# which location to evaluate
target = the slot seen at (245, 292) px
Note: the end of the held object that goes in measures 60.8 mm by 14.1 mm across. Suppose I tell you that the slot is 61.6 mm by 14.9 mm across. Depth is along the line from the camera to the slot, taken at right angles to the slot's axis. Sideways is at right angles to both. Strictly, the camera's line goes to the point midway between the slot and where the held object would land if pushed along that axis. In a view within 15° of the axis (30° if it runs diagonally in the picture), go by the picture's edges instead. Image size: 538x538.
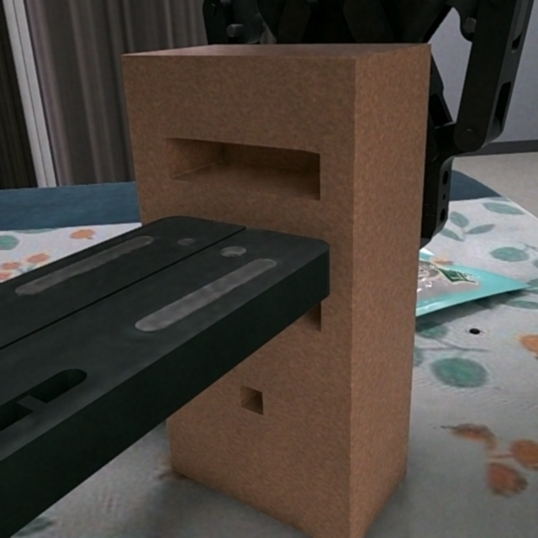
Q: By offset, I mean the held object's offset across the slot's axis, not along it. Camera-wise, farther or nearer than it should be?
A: Nearer
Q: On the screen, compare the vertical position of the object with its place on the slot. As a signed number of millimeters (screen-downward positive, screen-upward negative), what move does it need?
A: +12 mm
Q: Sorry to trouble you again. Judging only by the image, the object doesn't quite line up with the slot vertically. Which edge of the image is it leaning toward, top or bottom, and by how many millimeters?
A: Top, 12 mm
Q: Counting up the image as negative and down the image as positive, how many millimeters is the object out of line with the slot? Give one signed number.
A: -12 mm
